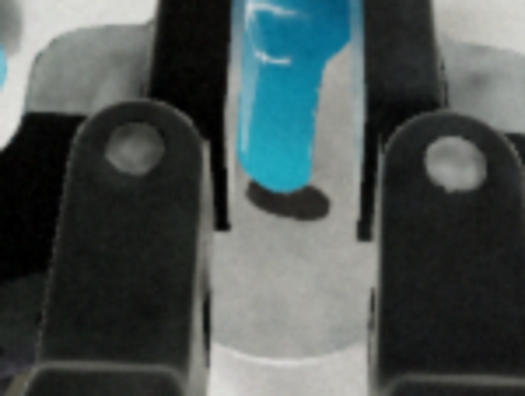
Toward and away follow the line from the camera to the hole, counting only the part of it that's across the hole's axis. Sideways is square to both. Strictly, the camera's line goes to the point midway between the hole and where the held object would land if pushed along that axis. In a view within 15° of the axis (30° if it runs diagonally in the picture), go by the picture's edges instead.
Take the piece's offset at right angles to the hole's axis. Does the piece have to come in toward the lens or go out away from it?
out
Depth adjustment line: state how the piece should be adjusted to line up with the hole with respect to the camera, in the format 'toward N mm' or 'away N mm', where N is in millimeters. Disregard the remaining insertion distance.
away 3 mm
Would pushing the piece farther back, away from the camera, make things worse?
No
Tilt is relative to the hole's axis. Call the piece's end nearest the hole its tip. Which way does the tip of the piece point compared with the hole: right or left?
Left
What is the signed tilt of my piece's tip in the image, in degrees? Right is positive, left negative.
-10°
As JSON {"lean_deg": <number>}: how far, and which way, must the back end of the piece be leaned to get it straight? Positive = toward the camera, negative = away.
{"lean_deg": -5}
